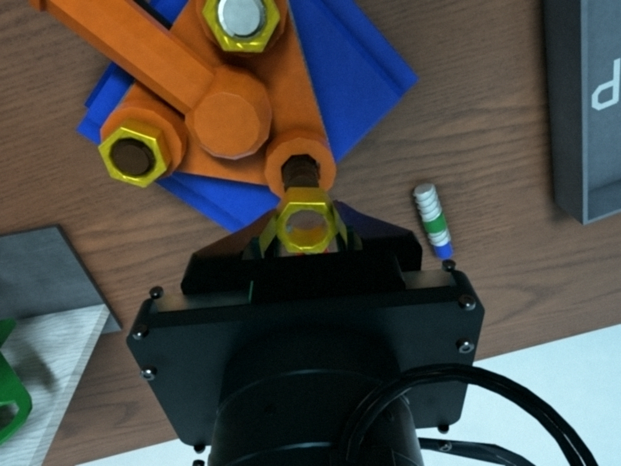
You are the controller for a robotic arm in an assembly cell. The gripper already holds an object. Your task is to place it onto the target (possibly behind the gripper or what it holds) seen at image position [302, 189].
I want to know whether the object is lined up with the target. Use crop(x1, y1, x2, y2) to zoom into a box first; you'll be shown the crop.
crop(230, 150, 350, 270)
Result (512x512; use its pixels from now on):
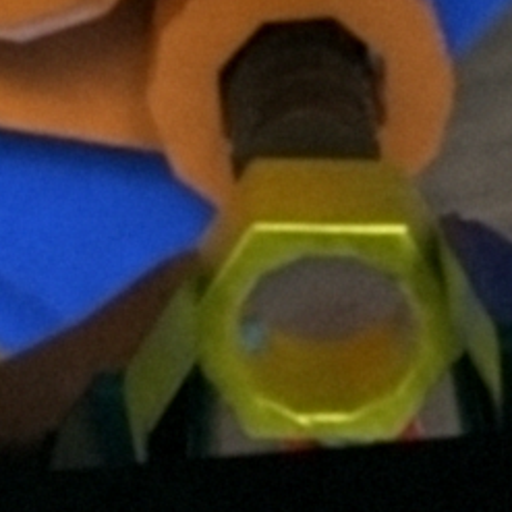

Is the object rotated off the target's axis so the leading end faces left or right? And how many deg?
Right, 4 degrees

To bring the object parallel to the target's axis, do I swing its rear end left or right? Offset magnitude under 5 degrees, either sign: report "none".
none

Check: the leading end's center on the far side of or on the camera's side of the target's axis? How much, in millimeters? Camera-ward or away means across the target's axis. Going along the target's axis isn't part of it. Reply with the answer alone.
Far side, 3 mm
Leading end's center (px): (323, 266)
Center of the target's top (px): (308, 166)
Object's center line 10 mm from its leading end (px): (324, 309)
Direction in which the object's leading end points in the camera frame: [-0.03, -0.56, 0.83]
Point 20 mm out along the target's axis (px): (321, 243)
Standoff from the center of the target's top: 20 mm
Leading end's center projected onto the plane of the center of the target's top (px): (310, 188)
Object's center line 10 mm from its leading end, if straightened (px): (330, 309)
